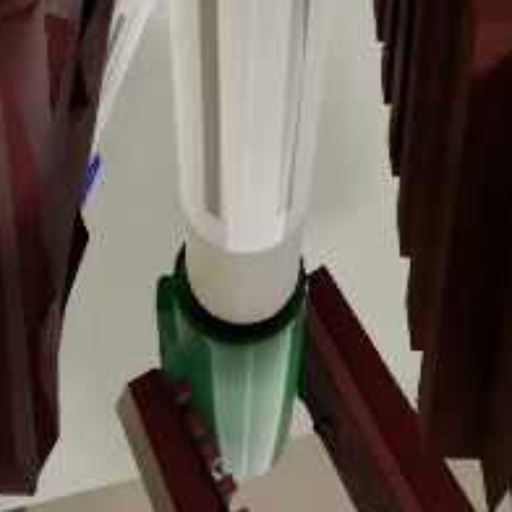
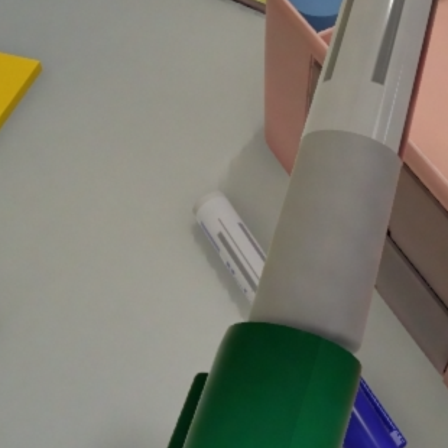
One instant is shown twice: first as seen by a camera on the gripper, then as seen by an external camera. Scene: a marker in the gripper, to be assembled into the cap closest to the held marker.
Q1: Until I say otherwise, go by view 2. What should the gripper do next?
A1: Swing the marker's back end 3 degrees right and 7 degrees farther from the camera, pivoting on its leading end. Shift the marker 0.6 mm left. Then guide it straight in.
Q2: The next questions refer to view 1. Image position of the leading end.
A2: (242, 265)
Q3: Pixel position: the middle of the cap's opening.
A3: (239, 276)
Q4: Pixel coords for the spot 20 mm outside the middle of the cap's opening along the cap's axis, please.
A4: (238, 188)
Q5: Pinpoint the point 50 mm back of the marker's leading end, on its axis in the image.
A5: (247, 73)
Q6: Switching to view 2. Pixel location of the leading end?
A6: (302, 341)
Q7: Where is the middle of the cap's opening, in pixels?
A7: (293, 352)
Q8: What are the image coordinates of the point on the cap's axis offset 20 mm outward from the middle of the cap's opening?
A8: (341, 201)
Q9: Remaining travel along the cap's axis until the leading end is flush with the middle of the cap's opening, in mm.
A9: 1.5 mm
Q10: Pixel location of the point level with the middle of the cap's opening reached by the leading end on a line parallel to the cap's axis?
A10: (298, 354)
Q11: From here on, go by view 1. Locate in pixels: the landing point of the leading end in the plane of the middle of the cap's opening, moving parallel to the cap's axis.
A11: (242, 271)
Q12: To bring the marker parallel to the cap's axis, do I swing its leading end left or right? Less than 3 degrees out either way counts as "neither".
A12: neither
